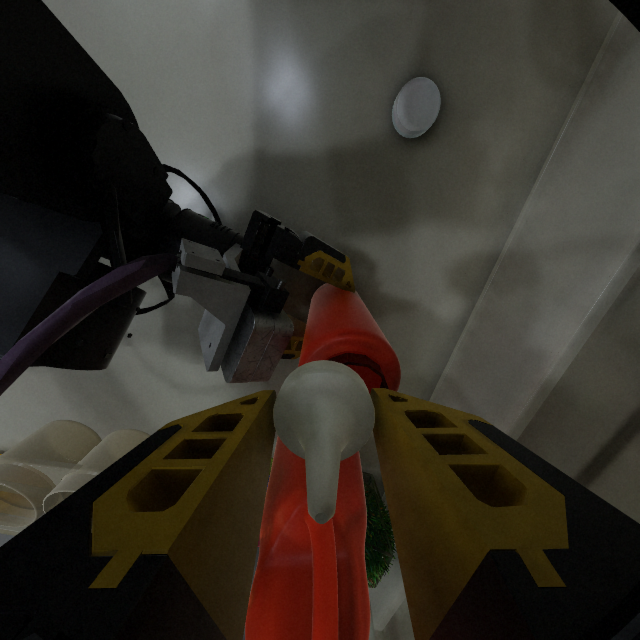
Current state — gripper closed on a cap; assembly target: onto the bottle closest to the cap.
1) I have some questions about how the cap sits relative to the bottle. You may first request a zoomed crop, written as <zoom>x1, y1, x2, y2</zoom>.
<zoom>200, 300, 510, 610</zoom>
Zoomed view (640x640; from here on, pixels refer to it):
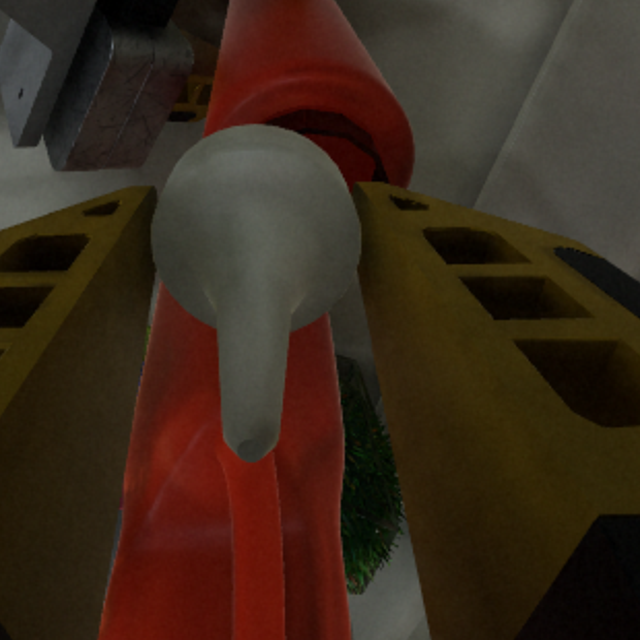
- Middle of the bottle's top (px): (313, 195)
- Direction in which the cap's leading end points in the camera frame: [0.03, -0.16, 0.99]
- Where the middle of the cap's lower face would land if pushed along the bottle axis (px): (255, 196)

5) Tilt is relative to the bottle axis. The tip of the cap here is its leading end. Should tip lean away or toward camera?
toward

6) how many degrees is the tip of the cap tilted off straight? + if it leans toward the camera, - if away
-11°
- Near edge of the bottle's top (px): (308, 128)

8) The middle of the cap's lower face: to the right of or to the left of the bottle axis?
Left
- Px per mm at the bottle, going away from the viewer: 3.7
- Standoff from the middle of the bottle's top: 5.3 mm
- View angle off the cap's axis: 29 degrees
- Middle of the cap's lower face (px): (256, 212)
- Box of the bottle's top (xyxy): [237, 129, 390, 255]
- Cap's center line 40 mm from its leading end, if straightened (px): (258, 418)
